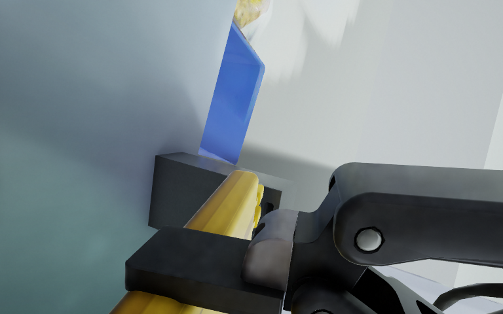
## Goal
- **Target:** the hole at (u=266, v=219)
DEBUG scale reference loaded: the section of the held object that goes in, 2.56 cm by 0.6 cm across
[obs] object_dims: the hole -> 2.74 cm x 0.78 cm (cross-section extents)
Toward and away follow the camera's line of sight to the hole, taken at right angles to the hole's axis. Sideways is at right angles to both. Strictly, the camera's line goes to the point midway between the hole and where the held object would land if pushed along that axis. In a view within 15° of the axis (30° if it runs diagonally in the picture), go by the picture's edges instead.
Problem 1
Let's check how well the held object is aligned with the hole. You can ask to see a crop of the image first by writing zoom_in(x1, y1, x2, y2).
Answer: zoom_in(170, 130, 310, 270)
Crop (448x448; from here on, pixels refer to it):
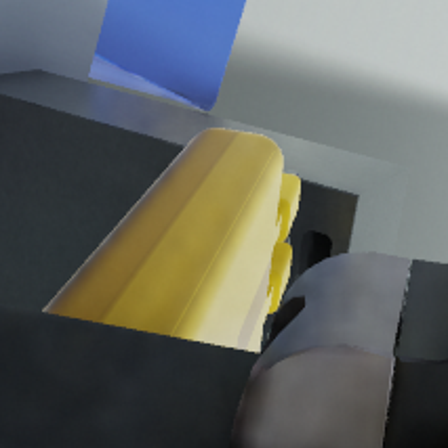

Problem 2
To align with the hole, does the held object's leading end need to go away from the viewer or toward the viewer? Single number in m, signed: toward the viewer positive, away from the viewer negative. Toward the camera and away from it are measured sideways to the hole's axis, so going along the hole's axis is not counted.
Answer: -0.010
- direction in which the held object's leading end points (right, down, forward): [0.17, -0.21, 0.96]
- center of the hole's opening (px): x=309, y=285
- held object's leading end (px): x=287, y=216
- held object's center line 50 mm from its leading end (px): x=248, y=308

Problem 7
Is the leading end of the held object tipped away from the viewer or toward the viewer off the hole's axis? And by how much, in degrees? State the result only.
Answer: away, 10.0 deg
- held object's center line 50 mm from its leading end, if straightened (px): x=176, y=272

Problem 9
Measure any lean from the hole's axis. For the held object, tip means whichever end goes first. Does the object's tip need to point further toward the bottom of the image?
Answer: Yes

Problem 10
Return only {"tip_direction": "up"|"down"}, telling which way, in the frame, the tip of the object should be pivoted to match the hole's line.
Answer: {"tip_direction": "down"}

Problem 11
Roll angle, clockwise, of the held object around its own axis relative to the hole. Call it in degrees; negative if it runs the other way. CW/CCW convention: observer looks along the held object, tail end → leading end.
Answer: -1.5
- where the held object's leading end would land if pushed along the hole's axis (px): x=307, y=206
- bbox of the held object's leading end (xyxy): [276, 169, 298, 263]
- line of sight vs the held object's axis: 21.2 deg
